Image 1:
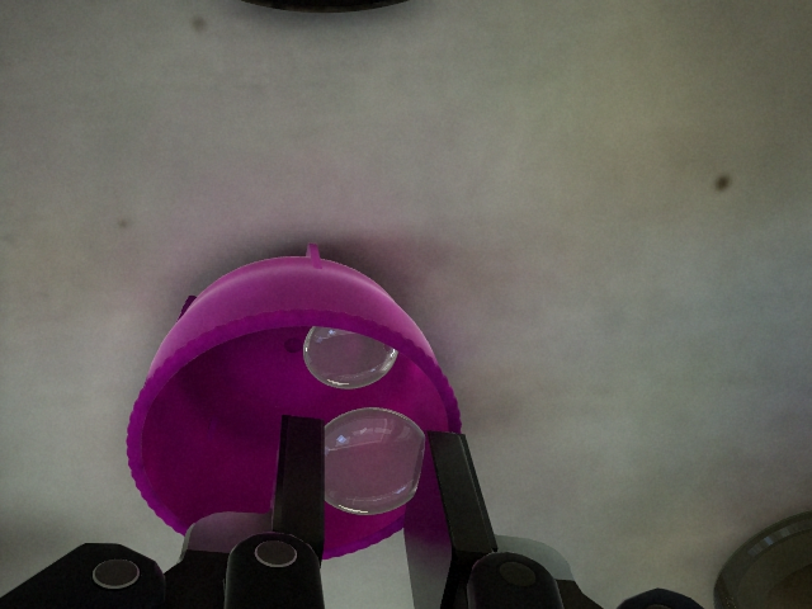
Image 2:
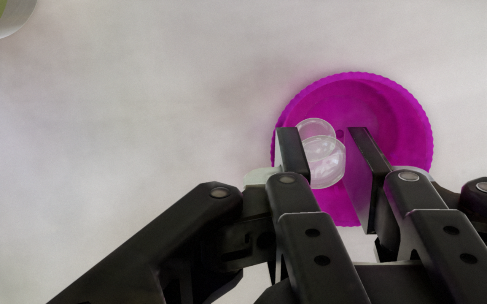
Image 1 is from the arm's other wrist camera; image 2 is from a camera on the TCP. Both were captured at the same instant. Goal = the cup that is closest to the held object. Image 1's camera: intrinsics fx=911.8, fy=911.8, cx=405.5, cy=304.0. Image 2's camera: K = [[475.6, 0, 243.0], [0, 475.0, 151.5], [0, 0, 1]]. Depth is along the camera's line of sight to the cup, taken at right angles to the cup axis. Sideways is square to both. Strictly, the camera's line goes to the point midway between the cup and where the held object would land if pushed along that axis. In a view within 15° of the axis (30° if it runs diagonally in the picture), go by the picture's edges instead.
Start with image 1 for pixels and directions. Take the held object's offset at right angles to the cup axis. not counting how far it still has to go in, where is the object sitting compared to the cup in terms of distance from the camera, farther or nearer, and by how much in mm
farther, 1 mm
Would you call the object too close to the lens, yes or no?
No
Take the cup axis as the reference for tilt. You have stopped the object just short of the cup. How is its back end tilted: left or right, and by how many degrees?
Left, 2°
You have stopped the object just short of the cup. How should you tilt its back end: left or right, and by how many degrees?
Right, 2°
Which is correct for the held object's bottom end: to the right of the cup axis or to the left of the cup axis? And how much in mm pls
12 mm right
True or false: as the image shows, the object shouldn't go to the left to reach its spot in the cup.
False
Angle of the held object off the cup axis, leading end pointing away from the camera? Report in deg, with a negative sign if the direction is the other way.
+11
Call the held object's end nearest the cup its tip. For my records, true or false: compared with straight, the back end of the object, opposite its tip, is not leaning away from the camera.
True
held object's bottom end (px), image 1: [368, 454]
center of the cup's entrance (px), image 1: [298, 452]
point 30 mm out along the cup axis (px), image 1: [305, 587]
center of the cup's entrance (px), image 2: [351, 153]
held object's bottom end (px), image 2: [317, 159]
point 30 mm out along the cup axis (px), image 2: [366, 178]
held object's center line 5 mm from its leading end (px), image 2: [320, 165]
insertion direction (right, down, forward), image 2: [0.07, -0.26, 0.96]
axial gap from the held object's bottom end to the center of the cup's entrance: 2 mm
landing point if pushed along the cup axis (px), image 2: [317, 158]
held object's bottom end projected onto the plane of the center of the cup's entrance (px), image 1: [367, 447]
